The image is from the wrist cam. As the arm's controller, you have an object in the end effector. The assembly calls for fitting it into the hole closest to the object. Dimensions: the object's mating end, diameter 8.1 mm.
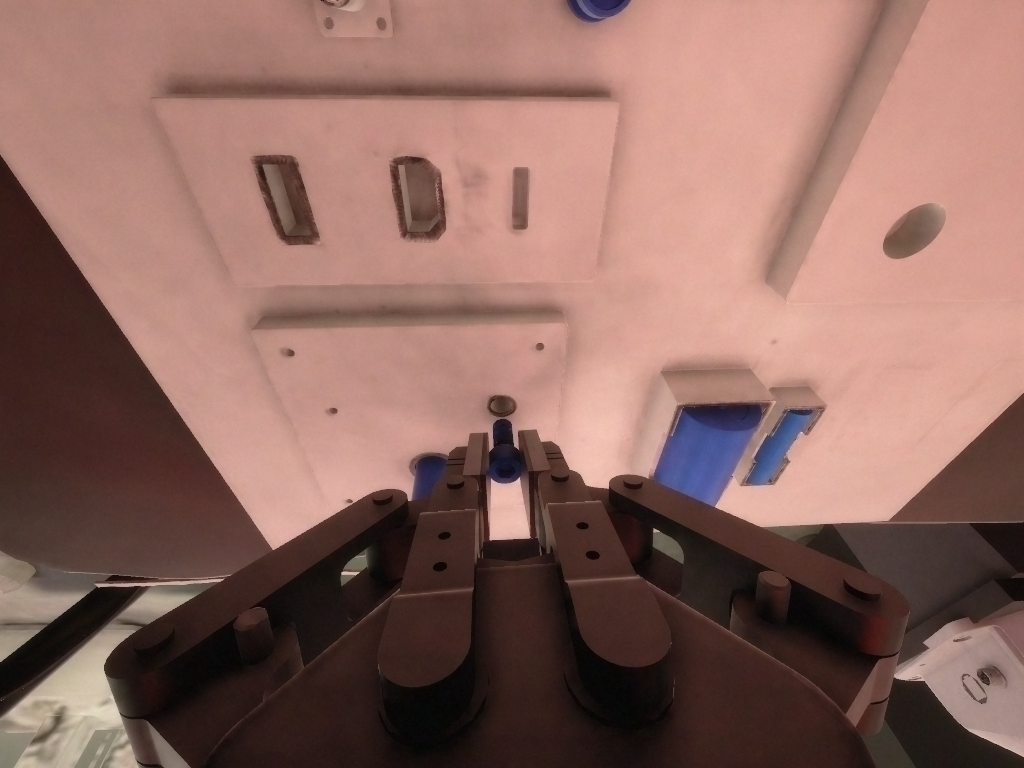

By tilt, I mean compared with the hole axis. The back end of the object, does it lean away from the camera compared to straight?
No

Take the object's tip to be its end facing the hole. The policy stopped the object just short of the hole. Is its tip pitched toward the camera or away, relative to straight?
Its tip is pitched away from the camera.

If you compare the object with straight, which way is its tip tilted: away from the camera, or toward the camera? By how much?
Away from the camera, 9.9 degrees

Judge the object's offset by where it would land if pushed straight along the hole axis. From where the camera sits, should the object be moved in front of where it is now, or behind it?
in front

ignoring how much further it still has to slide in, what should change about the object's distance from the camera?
make it closer

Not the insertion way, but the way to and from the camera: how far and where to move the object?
8.8 mm closer to the camera
